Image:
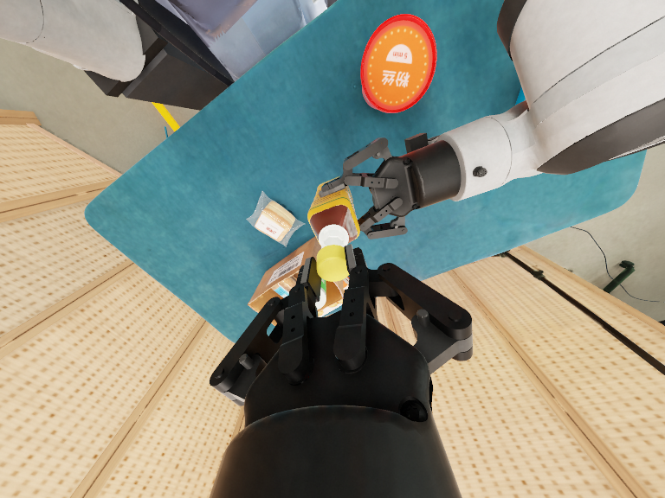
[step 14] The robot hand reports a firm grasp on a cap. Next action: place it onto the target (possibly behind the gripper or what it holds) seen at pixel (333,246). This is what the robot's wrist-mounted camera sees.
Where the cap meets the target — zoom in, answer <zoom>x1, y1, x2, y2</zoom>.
<zoom>300, 210, 400, 310</zoom>
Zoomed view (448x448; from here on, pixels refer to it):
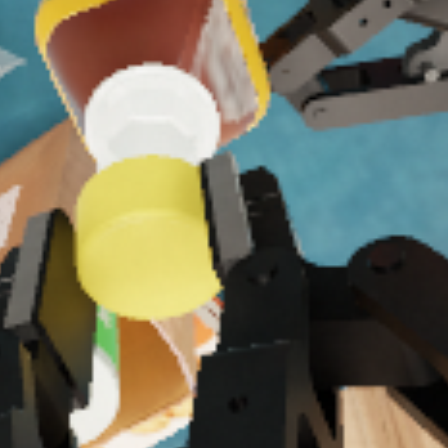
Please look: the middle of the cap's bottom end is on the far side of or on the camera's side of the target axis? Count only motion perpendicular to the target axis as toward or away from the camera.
far side
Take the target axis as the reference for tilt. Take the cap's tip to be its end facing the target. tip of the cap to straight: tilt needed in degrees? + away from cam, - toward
+9°
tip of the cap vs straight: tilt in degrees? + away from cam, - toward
-9°
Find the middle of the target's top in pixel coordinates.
[150, 163]
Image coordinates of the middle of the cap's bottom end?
[149, 211]
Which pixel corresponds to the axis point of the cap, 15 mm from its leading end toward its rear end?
[153, 262]
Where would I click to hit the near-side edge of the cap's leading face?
[152, 154]
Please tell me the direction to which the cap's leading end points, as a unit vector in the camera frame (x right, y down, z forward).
[-0.05, -0.64, 0.77]
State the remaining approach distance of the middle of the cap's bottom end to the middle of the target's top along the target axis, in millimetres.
17 mm
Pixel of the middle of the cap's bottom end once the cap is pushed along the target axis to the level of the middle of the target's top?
[150, 170]
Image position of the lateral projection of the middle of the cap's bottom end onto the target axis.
[149, 203]
